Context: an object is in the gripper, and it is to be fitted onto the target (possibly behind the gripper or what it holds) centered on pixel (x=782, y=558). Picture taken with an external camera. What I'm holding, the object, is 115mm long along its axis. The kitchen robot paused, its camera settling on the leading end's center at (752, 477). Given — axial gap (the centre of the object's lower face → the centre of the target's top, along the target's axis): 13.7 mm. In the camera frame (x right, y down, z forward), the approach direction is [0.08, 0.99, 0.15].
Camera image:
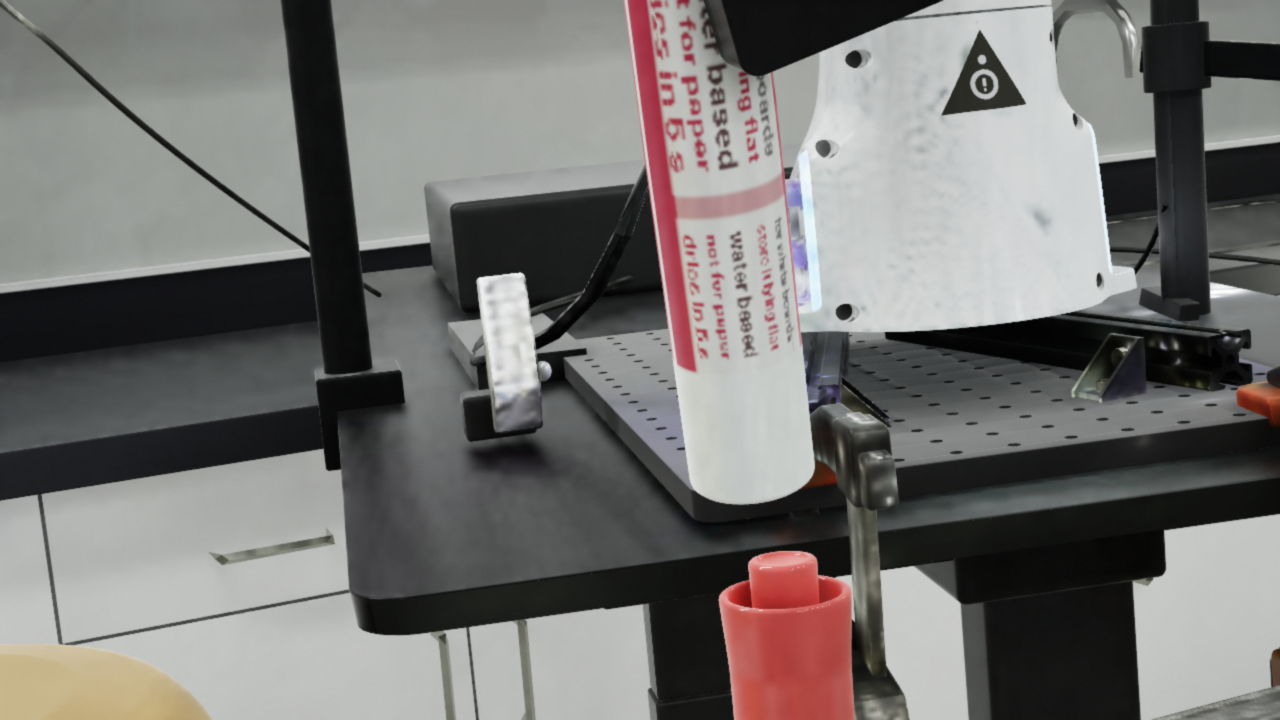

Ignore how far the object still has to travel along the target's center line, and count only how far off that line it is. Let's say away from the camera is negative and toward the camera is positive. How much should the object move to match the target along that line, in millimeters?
-8 mm
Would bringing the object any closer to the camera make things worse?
Yes
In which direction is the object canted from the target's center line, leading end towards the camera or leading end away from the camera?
Away
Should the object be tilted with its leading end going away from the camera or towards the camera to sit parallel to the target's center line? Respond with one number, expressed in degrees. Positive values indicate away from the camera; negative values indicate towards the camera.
-14
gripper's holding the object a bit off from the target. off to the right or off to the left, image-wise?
to the left
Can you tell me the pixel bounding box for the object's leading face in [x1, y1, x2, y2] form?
[691, 449, 815, 506]
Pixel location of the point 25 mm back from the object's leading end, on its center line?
(731, 305)
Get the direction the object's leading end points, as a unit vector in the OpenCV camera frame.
[0.13, 0.91, 0.39]
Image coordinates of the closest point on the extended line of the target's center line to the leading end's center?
(775, 463)
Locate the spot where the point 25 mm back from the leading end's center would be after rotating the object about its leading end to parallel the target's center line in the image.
(738, 293)
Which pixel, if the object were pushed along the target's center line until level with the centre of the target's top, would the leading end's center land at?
(760, 575)
